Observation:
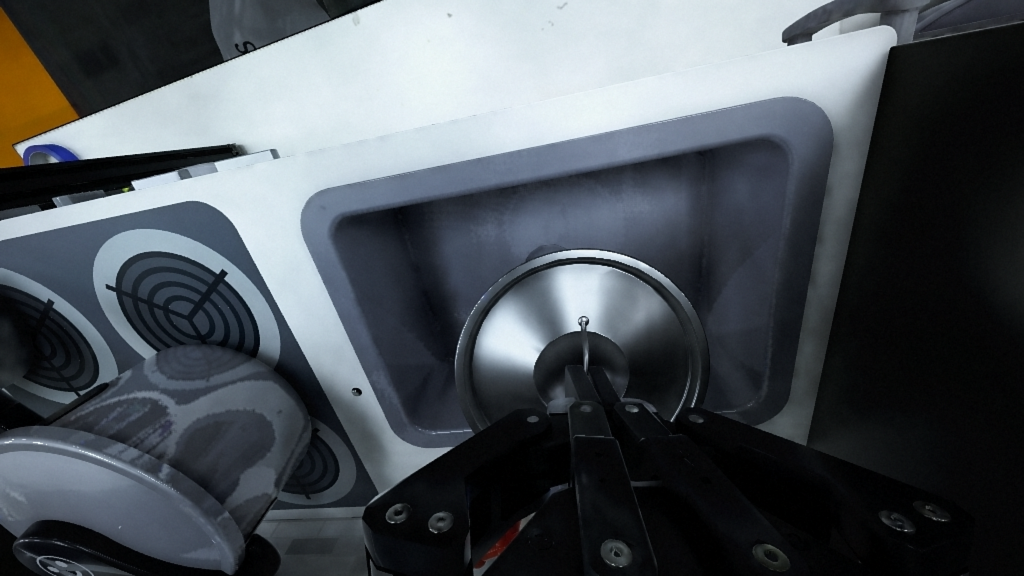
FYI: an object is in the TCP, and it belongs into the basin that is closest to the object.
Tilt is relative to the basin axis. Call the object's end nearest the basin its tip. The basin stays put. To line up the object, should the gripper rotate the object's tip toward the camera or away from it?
Rotate the tip 15.0° toward the camera.
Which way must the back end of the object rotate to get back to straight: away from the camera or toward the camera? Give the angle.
Away from the camera, 15.0°
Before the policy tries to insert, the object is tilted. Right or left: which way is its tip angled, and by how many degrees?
Left, 5.3 degrees
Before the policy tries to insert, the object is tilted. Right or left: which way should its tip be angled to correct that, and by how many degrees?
Right, 5.3 degrees
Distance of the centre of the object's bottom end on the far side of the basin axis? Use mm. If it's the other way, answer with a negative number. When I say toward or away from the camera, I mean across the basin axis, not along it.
8.0
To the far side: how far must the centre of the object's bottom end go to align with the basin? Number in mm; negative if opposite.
-8.0
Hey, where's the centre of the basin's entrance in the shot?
(556, 321)
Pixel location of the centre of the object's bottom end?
(578, 368)
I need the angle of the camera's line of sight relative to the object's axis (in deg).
24.5
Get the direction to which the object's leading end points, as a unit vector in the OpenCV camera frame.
[0.03, -0.18, 0.98]
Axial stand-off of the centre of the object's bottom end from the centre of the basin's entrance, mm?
31.9 mm
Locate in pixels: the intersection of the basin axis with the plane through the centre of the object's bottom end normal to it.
(557, 356)
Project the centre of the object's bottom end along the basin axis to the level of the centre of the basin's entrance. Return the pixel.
(574, 332)
